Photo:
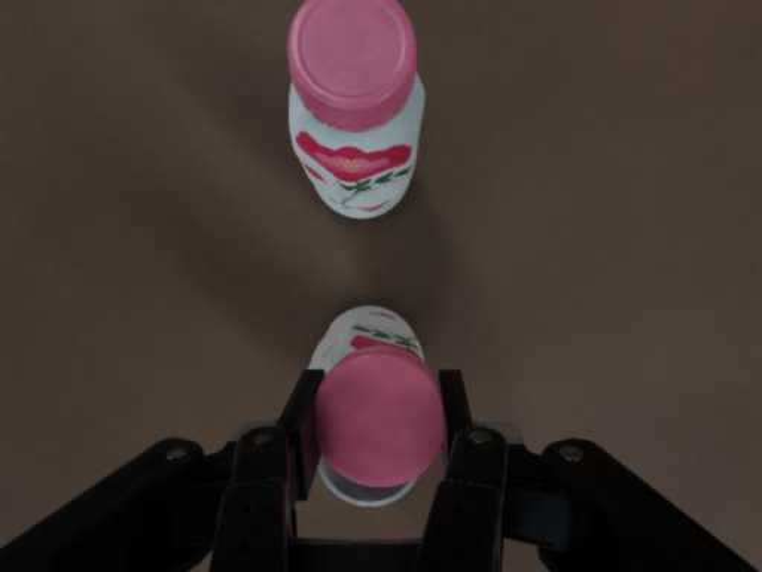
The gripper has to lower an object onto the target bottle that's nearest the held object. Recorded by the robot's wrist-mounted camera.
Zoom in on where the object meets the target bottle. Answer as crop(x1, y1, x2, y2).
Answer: crop(170, 182, 560, 572)
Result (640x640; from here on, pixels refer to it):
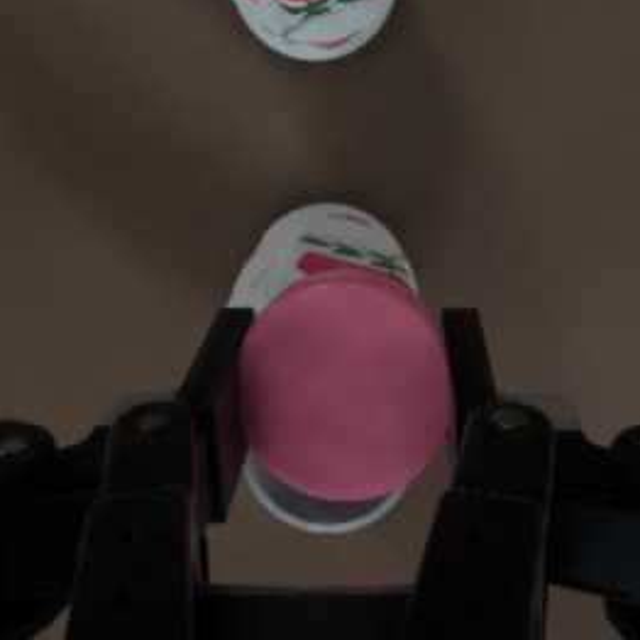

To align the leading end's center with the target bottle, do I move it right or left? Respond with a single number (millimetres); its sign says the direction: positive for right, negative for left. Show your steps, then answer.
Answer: Leading end at (347, 374), target bottle at (329, 446)
Gap along the axis ≈ 2.4 mm
Pushed straight on, it lands at (346, 370)
Its miss has a component of 20.7 px right
Scale that way ≈ 5.19 px/mm
Offset = 20.7 / 5.19 = 4.0 mm
Final answer: -4.0

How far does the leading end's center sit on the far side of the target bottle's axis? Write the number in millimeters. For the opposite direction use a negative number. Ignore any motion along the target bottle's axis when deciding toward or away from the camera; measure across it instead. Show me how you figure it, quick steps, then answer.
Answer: Leading end at (347, 374), target bottle at (329, 446)
Gap along the axis ≈ 2.4 mm
Pushed straight on, it lands at (346, 370)
Its miss has a component of 74.9 px closer to the camera
Scale that way ≈ 5.13 px/mm
Offset = 74.9 / 5.13 = 14.6 mm
Final answer: -14.6
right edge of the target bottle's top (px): (419, 442)
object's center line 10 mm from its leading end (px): (343, 388)
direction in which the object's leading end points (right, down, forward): [0.06, -0.01, 1.00]
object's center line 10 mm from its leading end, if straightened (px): (348, 390)
